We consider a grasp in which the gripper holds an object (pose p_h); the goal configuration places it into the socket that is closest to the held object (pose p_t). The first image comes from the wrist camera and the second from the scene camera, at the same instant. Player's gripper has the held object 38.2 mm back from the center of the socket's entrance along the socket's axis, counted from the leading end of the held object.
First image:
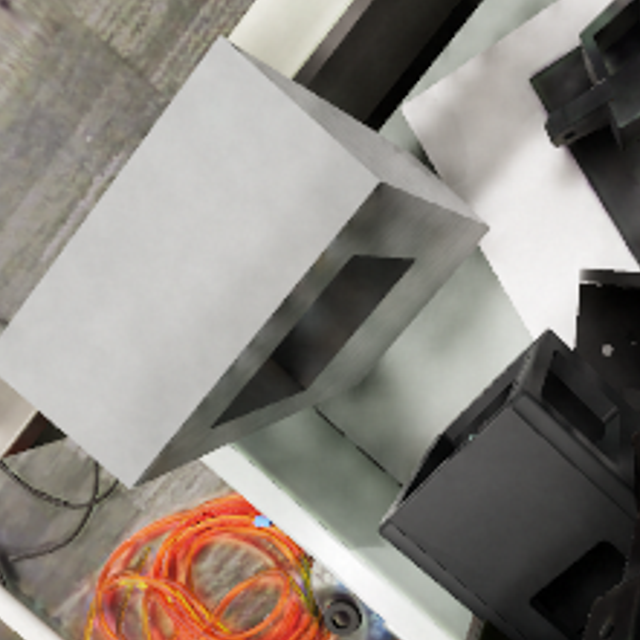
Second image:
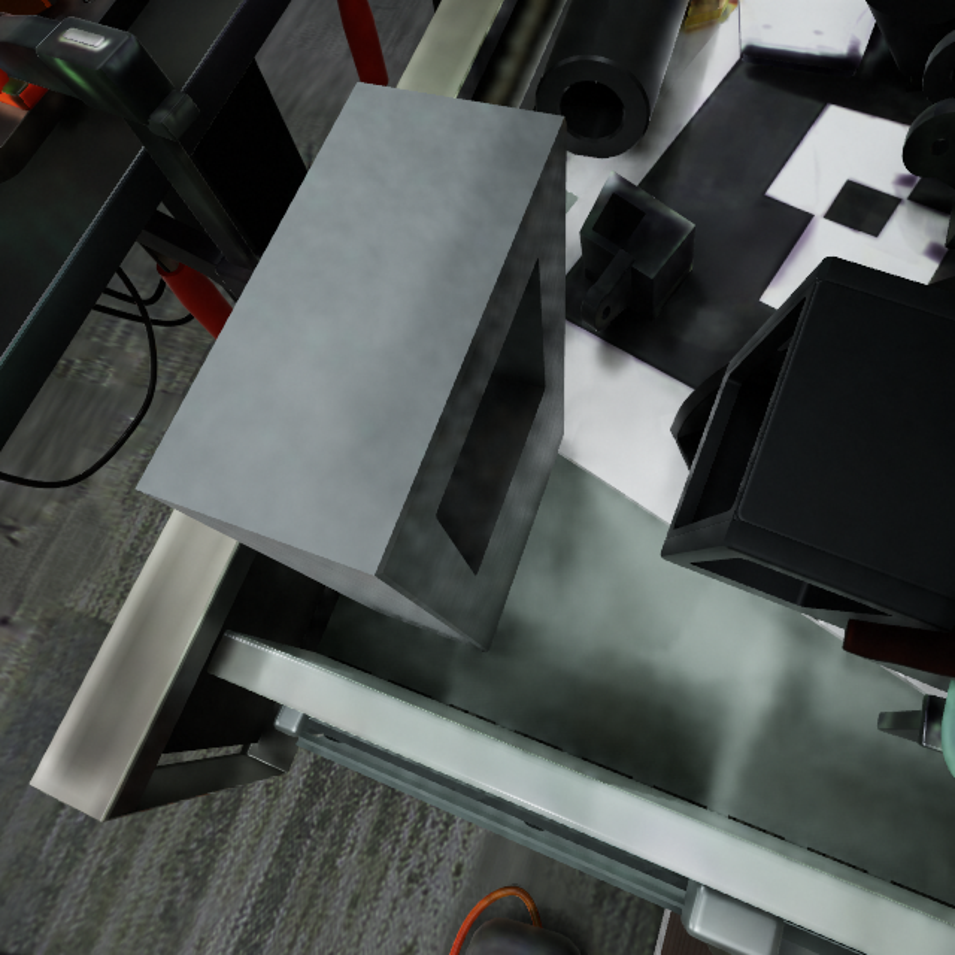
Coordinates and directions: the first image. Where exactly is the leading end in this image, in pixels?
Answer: (469, 419)

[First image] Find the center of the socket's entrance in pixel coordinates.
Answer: (325, 334)

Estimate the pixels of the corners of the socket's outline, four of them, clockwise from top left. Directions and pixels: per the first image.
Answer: (352, 254), (417, 259), (306, 390), (208, 429)

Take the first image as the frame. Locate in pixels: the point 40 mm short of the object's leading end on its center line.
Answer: (595, 533)

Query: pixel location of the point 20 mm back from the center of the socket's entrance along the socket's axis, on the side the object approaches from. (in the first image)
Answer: (389, 391)

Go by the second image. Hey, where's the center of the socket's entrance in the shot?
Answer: (503, 437)

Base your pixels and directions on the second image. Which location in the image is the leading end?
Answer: (727, 431)

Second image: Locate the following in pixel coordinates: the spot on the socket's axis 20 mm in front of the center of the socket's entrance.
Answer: (605, 466)

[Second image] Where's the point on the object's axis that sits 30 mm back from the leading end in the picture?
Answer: (903, 494)

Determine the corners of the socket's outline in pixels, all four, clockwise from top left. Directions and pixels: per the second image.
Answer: (538, 255), (545, 388), (476, 577), (435, 515)

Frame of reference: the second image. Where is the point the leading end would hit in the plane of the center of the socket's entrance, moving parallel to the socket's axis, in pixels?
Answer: (517, 375)

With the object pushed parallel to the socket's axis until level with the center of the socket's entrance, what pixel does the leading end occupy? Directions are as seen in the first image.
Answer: (341, 303)

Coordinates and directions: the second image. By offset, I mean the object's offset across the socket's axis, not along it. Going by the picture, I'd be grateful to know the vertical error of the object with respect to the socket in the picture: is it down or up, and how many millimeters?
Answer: Up, 11.8 mm

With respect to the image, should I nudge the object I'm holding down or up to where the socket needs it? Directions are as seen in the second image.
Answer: down

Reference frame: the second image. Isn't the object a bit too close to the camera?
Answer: Yes

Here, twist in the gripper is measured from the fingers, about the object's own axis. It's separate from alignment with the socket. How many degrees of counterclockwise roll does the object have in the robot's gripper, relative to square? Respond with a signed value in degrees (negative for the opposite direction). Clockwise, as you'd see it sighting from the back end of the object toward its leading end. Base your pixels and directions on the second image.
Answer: 1

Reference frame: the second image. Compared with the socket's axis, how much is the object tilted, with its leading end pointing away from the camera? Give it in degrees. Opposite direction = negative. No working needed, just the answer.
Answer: -5

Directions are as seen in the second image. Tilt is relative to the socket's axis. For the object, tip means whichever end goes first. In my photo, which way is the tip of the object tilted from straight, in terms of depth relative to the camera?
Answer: Toward the camera

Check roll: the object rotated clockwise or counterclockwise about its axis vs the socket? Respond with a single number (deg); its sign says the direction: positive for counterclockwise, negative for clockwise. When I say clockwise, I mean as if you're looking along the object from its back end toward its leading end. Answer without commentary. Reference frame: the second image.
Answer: 9

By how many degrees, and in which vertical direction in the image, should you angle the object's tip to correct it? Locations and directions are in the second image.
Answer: 5° down
